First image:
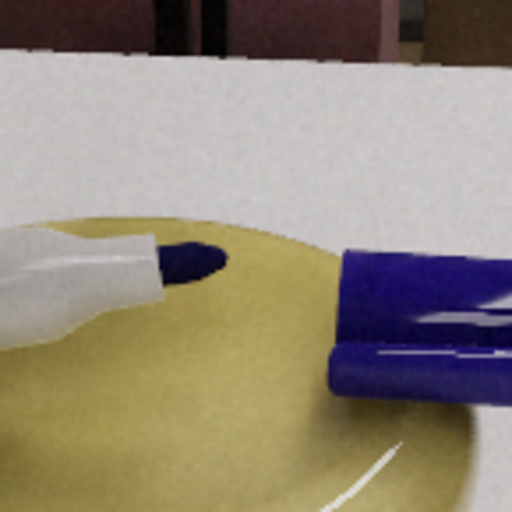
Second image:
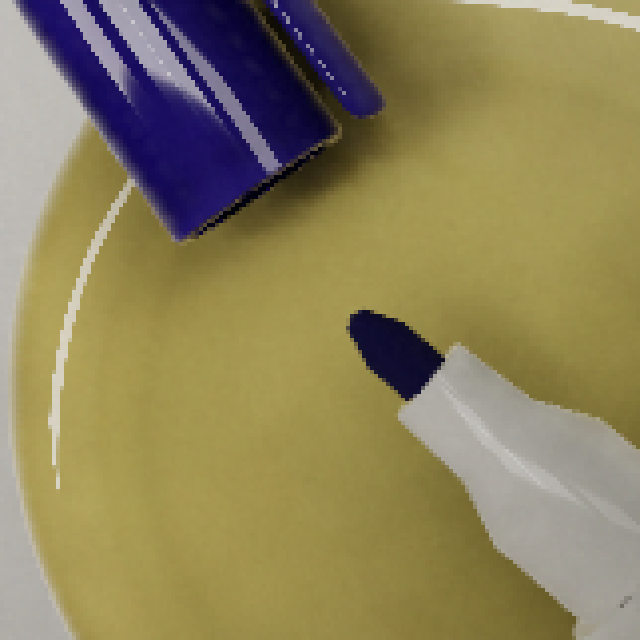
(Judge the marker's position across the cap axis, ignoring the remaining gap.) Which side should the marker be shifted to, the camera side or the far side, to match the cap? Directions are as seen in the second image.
The far side, 10 mm.

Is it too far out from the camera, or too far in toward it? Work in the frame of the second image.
Too far in toward the camera, 10 mm.

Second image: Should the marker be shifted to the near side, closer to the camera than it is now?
No

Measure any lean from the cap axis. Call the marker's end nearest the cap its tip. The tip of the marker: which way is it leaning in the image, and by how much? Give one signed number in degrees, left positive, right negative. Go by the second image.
15°
